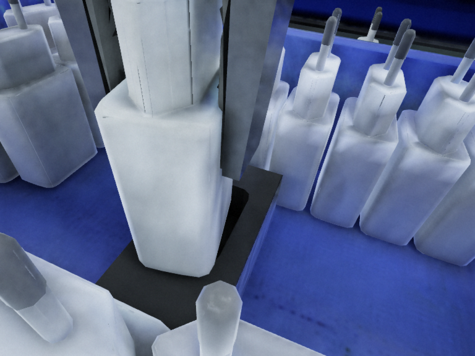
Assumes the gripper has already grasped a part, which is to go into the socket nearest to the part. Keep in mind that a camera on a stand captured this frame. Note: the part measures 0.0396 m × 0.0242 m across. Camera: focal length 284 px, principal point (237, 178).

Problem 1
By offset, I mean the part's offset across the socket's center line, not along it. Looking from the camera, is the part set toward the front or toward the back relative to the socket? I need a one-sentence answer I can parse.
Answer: It is set toward the front.
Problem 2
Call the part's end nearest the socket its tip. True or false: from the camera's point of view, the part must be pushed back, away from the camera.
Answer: True
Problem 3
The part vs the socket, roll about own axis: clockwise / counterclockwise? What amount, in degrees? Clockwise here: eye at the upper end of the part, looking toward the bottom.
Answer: counterclockwise, 11.8 deg
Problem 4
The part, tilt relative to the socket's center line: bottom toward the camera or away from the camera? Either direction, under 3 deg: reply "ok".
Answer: ok
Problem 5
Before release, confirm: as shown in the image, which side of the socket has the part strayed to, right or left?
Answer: Left
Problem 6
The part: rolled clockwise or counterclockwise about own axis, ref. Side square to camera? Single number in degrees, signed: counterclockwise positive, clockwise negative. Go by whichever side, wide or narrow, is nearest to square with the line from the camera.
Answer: -19.6
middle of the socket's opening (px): (205, 214)
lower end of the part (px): (190, 224)
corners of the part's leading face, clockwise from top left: (176, 182), (233, 192), (210, 282), (134, 267)
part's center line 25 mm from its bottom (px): (187, 172)
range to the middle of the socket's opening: 11.1 cm
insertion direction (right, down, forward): [-0.07, 0.75, 0.66]
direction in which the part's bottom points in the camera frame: [-0.07, 0.73, 0.68]
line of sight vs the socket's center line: 41.0 deg
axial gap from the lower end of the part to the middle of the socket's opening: 3 mm
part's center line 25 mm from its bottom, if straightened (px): (187, 171)
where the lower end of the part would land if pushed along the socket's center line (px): (190, 229)
